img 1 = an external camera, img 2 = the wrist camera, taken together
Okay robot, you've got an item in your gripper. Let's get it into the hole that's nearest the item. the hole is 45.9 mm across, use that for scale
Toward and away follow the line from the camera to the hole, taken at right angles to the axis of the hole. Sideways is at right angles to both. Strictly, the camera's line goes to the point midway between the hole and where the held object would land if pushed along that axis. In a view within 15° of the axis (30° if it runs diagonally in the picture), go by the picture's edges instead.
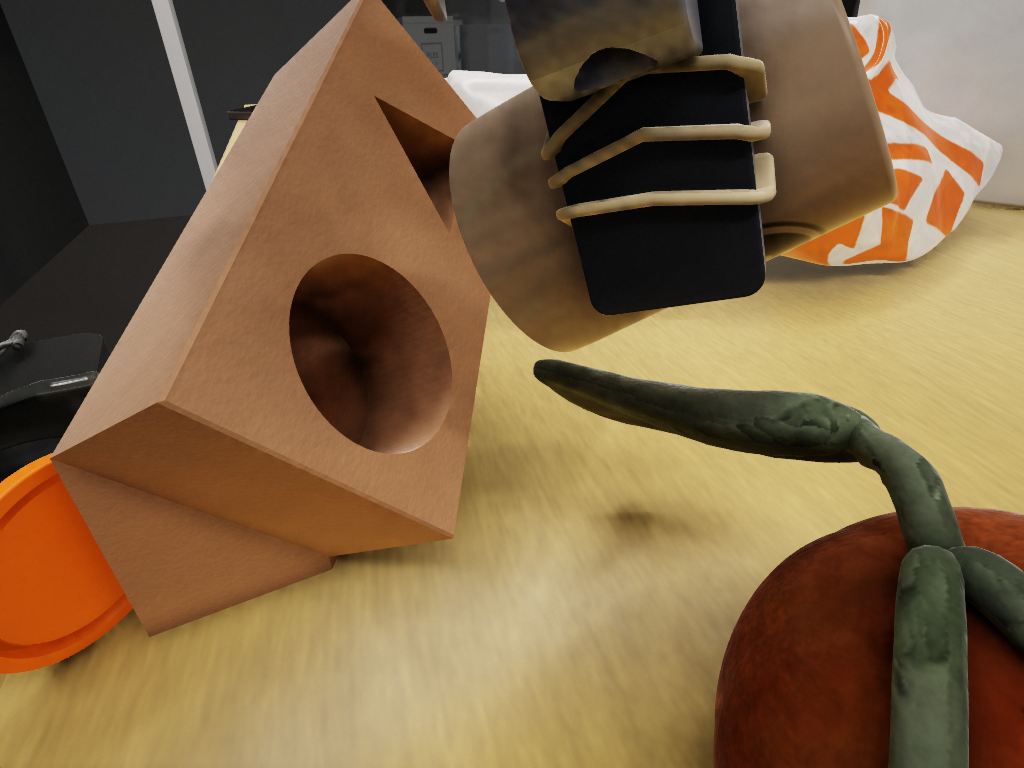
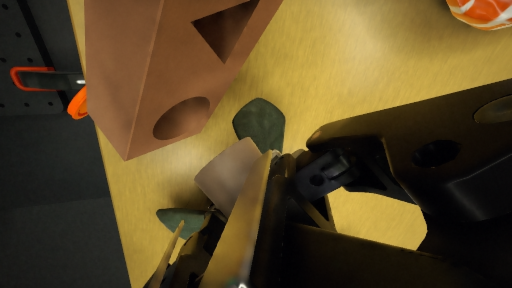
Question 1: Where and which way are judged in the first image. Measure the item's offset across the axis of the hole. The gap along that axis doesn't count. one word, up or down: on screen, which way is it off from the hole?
up

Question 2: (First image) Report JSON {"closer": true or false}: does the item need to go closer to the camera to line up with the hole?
{"closer": true}

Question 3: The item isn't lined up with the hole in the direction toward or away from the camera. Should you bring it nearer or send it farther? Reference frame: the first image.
Nearer

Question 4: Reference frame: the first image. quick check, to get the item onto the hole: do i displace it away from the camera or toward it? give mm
toward the camera, 5.5 mm
